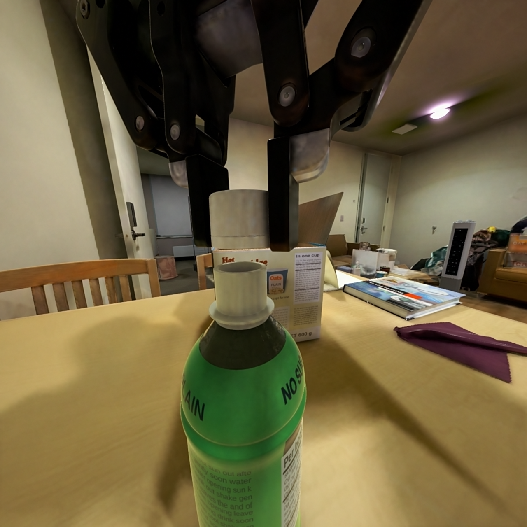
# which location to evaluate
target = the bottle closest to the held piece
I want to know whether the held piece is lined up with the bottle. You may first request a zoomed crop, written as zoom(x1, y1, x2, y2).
zoom(160, 150, 300, 290)
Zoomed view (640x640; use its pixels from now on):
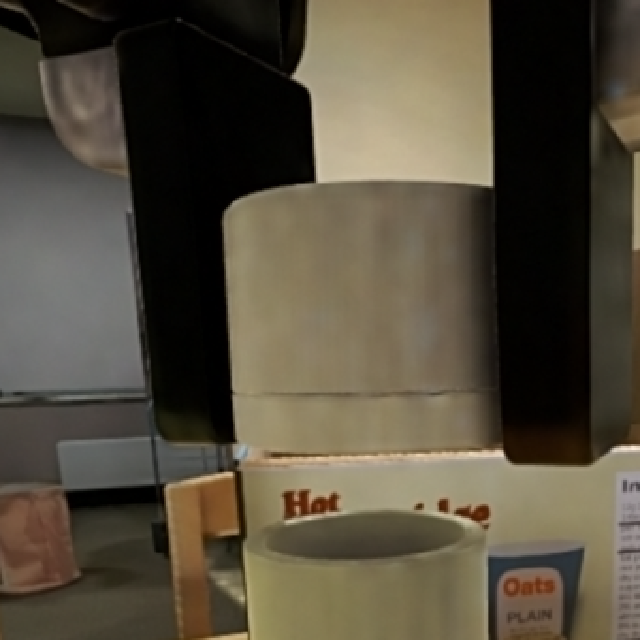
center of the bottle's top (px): (366, 532)
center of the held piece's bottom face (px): (397, 433)
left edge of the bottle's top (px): (242, 538)
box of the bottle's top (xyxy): [243, 508, 487, 565]
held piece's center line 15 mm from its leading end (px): (390, 275)
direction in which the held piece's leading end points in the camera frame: [0.02, 0.98, 0.22]
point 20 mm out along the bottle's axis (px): (357, 337)
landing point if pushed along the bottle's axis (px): (401, 537)
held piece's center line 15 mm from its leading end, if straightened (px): (391, 275)
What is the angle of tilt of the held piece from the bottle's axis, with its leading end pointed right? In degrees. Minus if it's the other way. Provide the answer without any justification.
0
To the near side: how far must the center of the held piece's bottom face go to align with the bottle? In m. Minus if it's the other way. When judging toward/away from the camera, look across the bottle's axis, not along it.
-0.003
